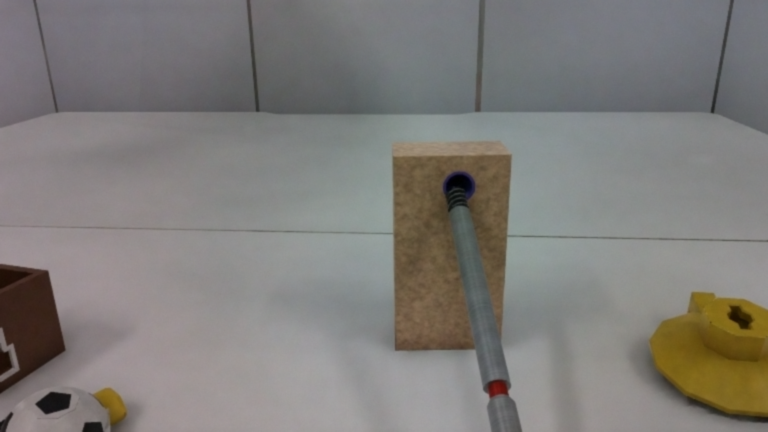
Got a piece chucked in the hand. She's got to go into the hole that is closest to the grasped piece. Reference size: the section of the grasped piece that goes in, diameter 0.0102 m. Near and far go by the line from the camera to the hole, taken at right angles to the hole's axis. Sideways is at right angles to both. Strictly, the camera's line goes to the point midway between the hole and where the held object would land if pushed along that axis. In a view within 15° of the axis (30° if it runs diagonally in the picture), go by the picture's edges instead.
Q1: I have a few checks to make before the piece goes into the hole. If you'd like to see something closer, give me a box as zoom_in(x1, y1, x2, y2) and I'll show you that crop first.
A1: zoom_in(400, 160, 510, 270)
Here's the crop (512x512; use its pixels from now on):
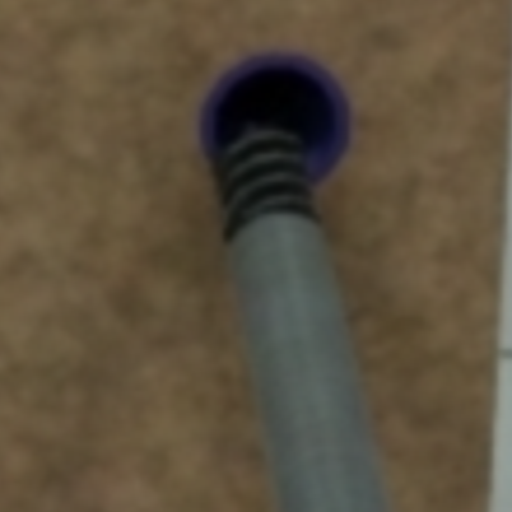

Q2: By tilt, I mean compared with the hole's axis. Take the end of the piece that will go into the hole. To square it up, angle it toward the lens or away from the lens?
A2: Away from the lens

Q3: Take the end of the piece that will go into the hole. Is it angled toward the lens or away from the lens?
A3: Toward the lens

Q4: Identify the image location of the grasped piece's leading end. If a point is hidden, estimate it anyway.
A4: (254, 146)

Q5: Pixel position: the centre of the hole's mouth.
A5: (275, 126)

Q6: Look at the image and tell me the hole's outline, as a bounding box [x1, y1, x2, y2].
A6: [214, 67, 336, 184]

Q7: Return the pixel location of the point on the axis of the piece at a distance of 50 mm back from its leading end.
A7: (327, 481)

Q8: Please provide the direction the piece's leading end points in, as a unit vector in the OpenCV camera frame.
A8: [-0.05, -0.66, 0.75]

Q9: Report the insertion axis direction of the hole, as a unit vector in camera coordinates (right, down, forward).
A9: [0.00, -0.33, 0.95]

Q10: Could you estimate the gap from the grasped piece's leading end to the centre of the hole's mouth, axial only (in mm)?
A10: 4.7 mm

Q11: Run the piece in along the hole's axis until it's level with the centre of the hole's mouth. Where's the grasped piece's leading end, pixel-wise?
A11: (250, 133)
